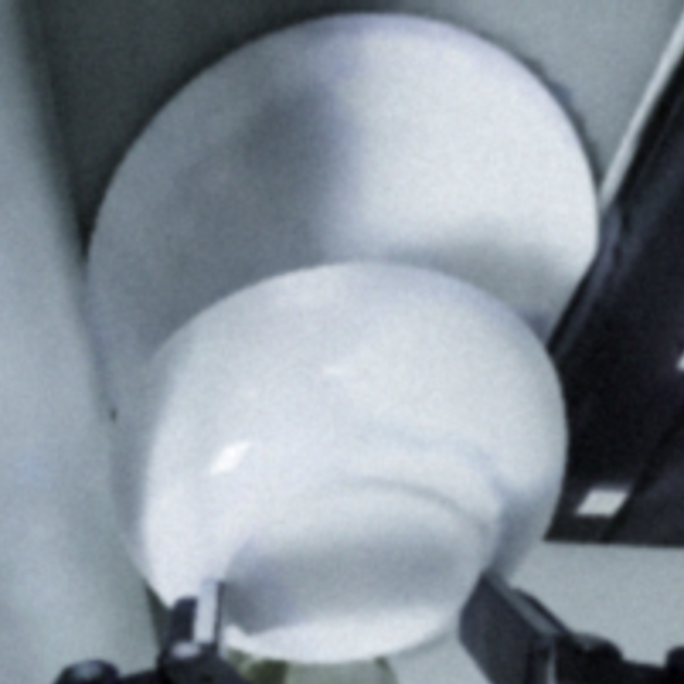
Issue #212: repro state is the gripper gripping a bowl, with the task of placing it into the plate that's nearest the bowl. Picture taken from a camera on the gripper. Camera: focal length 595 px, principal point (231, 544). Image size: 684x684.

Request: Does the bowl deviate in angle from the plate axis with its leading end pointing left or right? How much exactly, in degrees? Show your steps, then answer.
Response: Leading end at (328, 489)
30 mm back along its center line: (343, 562)
If it were straight, that would be at (342, 563)
The difference has a component of 1.4 px right
At about 3.75 px/mm, that's 1.4 / 3.75 = 0.4 mm
Its back end leans asin(0.4 / 30) = 1° that way, so its leading end points left
Answer: Left, 1°

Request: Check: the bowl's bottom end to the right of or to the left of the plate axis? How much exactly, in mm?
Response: Left, 11.1 mm

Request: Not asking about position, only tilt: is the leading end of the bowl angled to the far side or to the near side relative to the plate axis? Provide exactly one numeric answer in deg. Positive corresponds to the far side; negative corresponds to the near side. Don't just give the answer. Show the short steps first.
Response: If it were straight, the bowl would be seen about 42° from end-on
It's seen about 42° from end-on
Its back end leans 42 - 42 = 0°
Answer: 0

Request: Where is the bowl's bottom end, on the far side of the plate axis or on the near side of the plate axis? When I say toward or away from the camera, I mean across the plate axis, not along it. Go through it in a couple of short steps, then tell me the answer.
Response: Leading end at (328, 489), plate at (332, 340)
Gap along the axis ≈ 51.6 mm
Pushed straight in, it lands at (311, 395)
Its miss has a component of 48.0 px to the far side
Scale that way ≈ 2.5 px/mm
Offset = 48.0 / 2.5 = 19.2 mm
Answer: Far side
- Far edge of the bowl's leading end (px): (360, 616)
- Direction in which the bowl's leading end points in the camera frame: [-0.02, -0.72, 0.69]
